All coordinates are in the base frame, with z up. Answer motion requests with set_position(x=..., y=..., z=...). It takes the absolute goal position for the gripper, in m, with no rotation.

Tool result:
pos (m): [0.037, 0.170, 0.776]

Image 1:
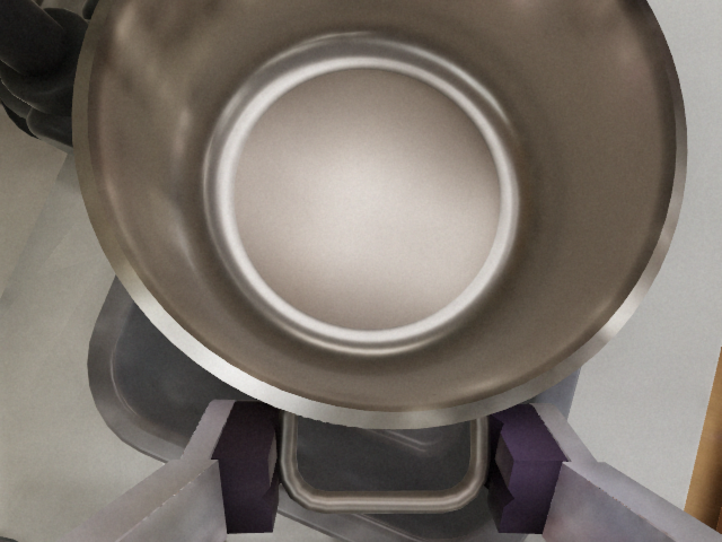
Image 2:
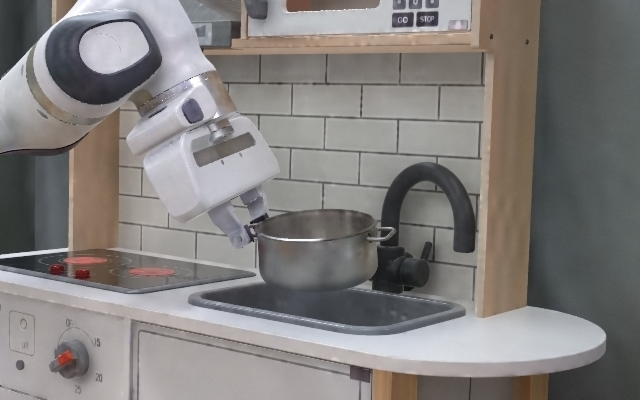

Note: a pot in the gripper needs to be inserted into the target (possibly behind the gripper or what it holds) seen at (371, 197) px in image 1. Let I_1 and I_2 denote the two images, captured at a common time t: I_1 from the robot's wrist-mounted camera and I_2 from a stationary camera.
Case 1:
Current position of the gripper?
[0.037, 0.170, 0.776]
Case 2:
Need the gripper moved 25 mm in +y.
set_position(x=0.037, y=0.195, z=0.776)
